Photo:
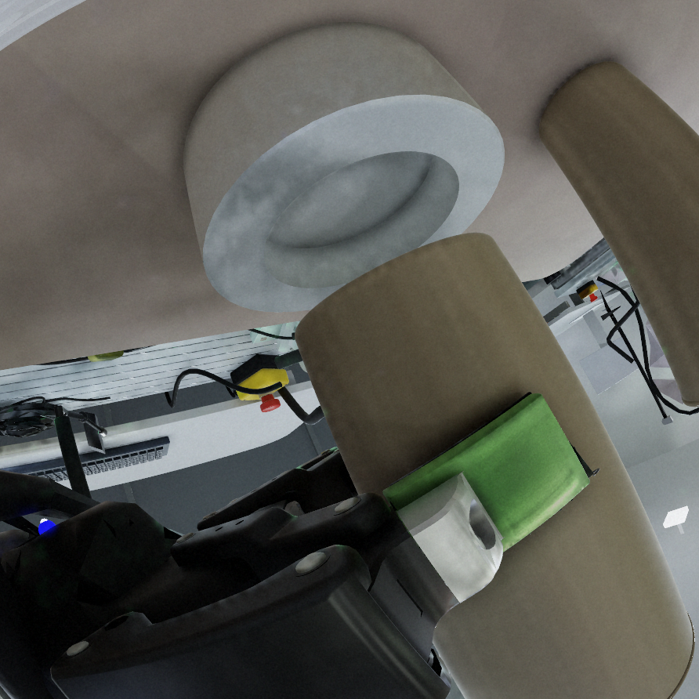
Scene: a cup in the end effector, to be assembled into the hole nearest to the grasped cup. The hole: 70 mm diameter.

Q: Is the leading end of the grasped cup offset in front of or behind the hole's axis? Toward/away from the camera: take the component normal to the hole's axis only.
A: in front
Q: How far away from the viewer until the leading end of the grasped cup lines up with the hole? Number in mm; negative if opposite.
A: 2.8
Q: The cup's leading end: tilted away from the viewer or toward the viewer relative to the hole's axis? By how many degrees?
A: toward, 10°
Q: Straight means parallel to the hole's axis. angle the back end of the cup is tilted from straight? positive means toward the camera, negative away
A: -10°
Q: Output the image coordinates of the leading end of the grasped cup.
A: (392,287)
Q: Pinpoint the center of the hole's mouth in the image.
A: (366,230)
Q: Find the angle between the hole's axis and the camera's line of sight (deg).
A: 60°
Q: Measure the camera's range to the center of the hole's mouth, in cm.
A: 13.4 cm
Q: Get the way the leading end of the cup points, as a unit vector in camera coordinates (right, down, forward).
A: [-0.45, -0.88, 0.17]
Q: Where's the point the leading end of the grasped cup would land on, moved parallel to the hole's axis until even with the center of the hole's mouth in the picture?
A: (362,227)
